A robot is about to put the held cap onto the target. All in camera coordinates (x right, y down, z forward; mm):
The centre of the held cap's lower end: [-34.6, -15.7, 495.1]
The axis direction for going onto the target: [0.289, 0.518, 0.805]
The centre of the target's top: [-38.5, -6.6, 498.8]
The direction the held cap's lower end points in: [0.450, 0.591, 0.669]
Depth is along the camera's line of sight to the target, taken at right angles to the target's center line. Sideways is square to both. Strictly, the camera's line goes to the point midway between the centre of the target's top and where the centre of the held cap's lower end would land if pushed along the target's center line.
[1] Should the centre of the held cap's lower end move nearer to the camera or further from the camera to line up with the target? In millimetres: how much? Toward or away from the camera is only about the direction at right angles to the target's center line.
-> 2 mm nearer

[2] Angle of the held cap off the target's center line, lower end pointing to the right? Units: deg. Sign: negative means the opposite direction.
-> 5

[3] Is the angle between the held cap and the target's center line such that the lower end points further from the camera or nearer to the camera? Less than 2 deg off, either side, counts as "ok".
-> Nearer

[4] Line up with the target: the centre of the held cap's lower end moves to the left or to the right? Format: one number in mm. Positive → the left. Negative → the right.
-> 8
